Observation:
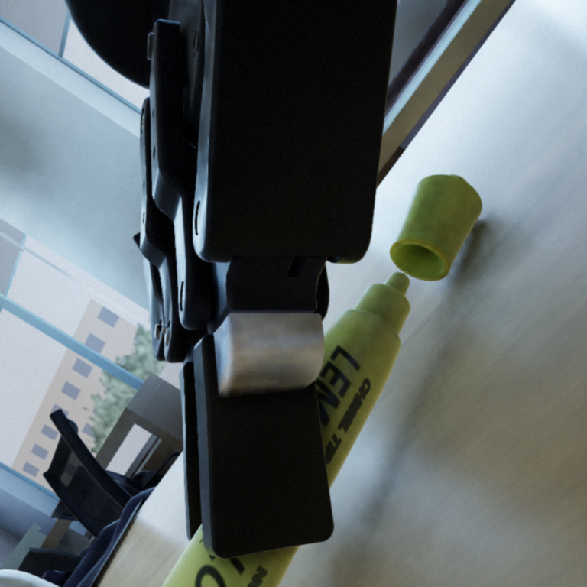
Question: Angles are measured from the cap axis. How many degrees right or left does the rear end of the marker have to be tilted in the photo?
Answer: 4° right.
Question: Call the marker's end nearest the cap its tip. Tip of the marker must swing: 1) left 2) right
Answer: 1
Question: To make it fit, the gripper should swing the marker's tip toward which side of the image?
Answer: Left
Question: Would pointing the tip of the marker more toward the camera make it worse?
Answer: No
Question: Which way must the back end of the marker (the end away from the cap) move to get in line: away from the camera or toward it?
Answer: Away from the camera
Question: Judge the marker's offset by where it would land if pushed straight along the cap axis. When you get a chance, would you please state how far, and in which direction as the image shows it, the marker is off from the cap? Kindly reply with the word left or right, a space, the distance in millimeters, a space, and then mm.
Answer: left 2.1 mm
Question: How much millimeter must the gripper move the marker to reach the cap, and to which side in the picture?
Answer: 2.1 mm to the right
